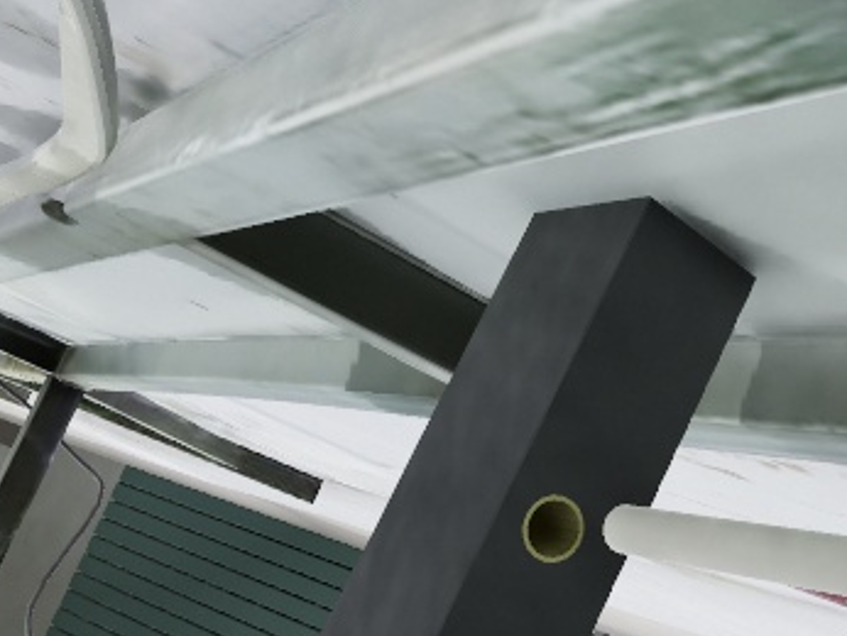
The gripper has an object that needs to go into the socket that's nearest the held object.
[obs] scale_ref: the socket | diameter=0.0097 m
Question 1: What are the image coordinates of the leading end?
(622, 528)

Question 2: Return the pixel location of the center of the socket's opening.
(553, 528)

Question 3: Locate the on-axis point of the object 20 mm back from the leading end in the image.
(702, 541)

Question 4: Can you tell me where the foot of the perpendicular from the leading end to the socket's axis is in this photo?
(655, 553)

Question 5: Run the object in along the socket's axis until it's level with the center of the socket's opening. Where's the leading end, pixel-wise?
(522, 506)

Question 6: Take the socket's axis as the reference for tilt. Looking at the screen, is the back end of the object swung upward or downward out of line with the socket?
upward

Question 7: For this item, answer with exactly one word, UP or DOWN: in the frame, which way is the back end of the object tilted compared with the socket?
UP

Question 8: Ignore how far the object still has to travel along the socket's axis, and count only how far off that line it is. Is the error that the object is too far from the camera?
No

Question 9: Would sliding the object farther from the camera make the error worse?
No

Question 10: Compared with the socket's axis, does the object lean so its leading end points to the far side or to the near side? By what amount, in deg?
Near side, 1°

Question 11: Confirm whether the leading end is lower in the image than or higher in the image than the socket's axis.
Higher
